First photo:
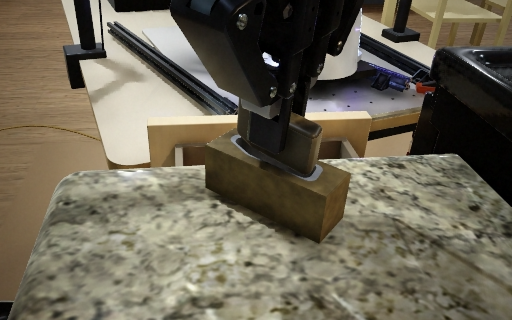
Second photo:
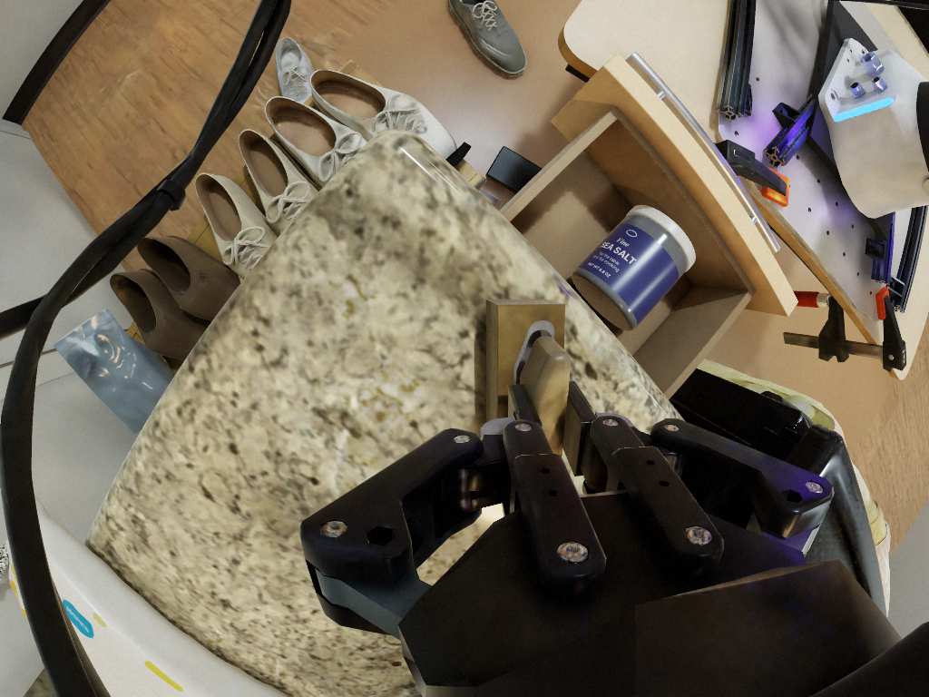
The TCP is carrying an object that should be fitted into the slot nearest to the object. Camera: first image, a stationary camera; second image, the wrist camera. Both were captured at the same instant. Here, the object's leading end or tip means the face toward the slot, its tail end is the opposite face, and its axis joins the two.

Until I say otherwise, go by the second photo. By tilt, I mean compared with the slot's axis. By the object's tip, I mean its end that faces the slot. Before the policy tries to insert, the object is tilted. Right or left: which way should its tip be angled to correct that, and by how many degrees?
Left, 4.0 degrees
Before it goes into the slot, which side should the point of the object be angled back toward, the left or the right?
It should be angled back toward the left.
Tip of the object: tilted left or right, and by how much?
Right by 4.0°
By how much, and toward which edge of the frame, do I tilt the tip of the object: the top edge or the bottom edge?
5.7° toward the bottom edge
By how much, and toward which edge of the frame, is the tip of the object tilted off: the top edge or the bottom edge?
5.7° toward the top edge
